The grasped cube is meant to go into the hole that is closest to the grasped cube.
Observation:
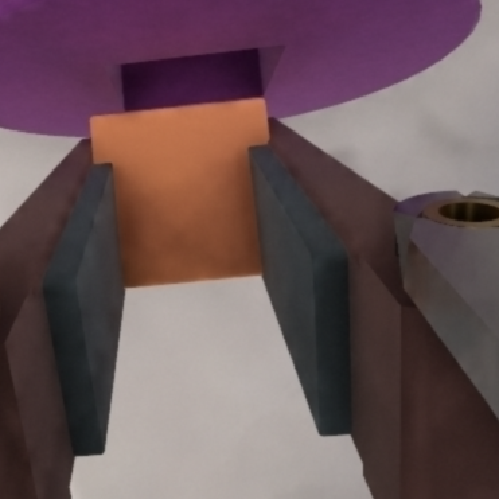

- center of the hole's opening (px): [193, 83]
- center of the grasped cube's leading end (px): [176, 126]
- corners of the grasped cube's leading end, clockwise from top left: [88, 115], [265, 96], [243, 134], [108, 148]
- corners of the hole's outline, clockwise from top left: [103, 66], [286, 44], [263, 96], [124, 111]
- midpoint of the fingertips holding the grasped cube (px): [183, 186]
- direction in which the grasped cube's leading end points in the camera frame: [-0.10, -0.99, 0.10]
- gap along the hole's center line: 8.8 mm
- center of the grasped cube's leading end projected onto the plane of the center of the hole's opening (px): [171, 79]
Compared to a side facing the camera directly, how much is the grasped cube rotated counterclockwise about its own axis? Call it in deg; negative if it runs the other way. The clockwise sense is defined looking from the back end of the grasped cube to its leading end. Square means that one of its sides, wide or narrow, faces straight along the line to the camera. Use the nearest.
-2
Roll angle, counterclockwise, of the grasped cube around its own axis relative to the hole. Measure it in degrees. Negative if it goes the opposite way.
-2
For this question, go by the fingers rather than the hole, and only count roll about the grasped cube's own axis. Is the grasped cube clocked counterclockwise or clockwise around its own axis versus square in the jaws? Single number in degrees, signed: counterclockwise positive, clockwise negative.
-2
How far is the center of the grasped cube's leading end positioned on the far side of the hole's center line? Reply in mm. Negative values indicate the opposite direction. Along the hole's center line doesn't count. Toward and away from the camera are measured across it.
-4.2
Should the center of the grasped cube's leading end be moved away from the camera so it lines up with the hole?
yes
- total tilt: 0 degrees
